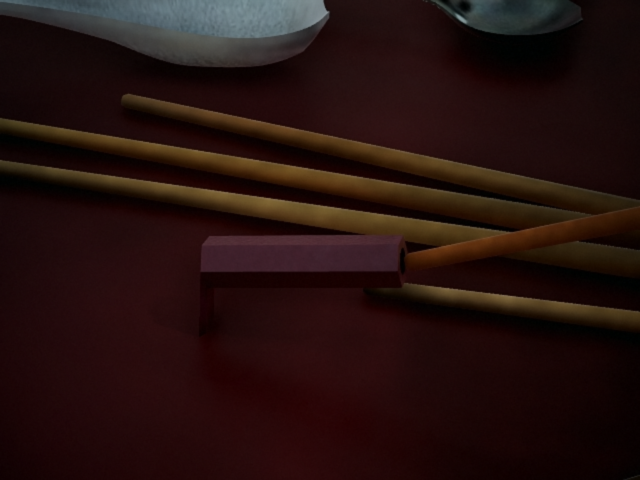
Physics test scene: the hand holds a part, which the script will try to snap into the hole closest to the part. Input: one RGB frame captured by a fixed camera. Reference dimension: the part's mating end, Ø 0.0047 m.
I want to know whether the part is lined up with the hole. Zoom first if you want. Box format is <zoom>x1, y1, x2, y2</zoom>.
<zoom>360, 210, 500, 350</zoom>
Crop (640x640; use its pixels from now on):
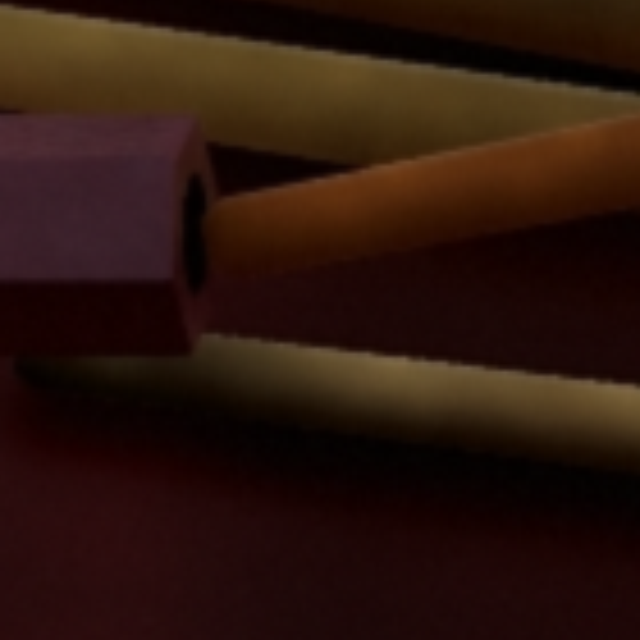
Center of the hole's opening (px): [195, 234]
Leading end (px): [209, 243]
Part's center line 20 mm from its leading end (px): [588, 169]
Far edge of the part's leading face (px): [219, 242]
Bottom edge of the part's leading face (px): [217, 284]
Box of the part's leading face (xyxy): [197, 202, 221, 283]
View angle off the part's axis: 77°
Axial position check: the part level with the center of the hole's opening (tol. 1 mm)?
Yes
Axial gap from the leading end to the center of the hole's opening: 0.0007 m
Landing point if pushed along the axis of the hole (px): [197, 243]
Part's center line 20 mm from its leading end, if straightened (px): [596, 242]
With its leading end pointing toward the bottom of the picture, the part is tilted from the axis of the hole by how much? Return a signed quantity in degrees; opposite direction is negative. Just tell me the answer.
11
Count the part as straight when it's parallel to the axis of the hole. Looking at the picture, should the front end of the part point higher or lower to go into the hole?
higher
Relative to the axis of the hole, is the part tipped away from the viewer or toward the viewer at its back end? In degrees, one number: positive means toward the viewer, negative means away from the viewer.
1
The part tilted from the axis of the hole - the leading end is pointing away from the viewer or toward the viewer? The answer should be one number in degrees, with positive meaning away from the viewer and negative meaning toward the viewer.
1
